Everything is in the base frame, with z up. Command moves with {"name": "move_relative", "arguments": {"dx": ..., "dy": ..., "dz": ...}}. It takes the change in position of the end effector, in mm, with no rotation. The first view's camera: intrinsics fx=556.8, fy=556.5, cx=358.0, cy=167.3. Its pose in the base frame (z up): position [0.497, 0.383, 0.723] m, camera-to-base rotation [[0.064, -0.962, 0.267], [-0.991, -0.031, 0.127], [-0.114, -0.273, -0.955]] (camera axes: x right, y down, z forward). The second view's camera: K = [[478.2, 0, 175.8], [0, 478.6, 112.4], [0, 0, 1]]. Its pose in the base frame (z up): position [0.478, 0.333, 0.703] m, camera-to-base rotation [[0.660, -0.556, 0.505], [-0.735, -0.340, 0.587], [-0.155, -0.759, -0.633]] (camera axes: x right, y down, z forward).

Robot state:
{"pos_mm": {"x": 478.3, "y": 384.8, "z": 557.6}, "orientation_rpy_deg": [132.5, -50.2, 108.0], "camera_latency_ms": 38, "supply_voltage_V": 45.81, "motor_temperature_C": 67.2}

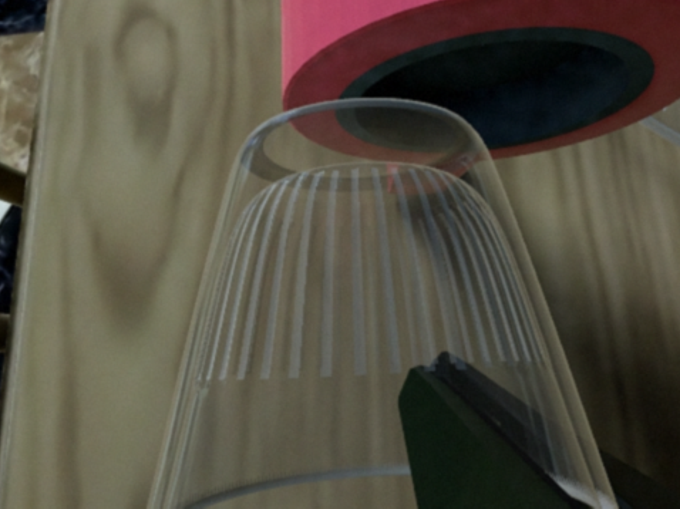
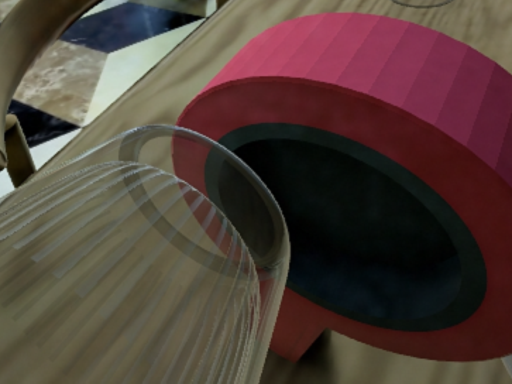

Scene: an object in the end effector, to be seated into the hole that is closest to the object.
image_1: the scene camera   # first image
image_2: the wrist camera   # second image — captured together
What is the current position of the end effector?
{"x": 478.3, "y": 384.8, "z": 557.6}
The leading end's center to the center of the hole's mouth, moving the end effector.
{"name": "move_relative", "arguments": {"dx": 13.9, "dy": -30.5, "dz": -6.9}}
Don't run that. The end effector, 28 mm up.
{"name": "move_relative", "arguments": {"dx": 0.0, "dy": 0.0, "dz": 28.0}}
